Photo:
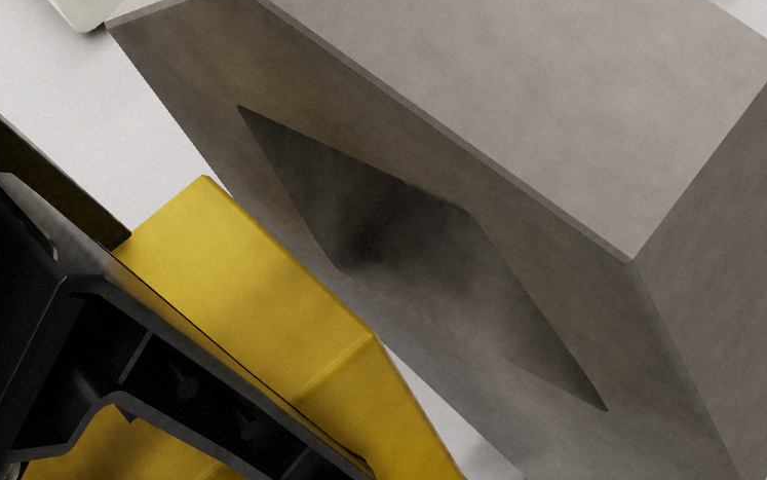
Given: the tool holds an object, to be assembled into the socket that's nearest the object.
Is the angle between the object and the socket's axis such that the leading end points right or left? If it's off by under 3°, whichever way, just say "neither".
right
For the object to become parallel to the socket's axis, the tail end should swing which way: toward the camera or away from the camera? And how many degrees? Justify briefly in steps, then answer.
If it were straight, the object would be seen about 78° from end-on
It's seen about 83° from end-on
Its tail end leans 83 - 78 = 5° away from the camera, so its leading end points toward the camera
So: 5° toward
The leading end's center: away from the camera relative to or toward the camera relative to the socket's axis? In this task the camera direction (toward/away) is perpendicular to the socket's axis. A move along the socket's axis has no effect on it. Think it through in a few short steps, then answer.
Leading end at (344, 337), socket at (407, 251)
Gap along the axis ≈ 13.8 mm
Pushed straight in, it lands at (403, 263)
Its miss has a component of 12.0 px away from the camera
Scale that way ≈ 1.88 px/mm
Offset = 12.0 / 1.88 = 6.4 mm
So: away
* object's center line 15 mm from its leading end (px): (262, 407)
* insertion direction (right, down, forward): [0.62, -0.73, 0.29]
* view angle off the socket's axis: 74°
